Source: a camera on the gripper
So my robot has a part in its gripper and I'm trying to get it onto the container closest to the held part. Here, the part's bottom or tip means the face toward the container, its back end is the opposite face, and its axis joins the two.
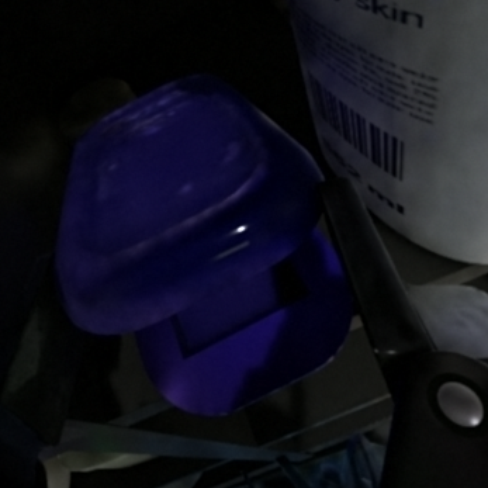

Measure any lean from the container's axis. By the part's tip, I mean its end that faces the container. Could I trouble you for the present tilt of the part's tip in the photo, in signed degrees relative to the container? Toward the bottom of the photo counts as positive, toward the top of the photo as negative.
+24°
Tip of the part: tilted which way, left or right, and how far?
5° to the right
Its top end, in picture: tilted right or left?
left
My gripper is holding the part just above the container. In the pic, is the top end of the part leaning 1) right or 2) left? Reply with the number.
2
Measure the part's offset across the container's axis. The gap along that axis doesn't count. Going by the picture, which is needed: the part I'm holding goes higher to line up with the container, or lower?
lower
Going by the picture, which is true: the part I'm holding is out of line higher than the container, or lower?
higher
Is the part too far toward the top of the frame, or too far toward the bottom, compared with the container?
Too far toward the top
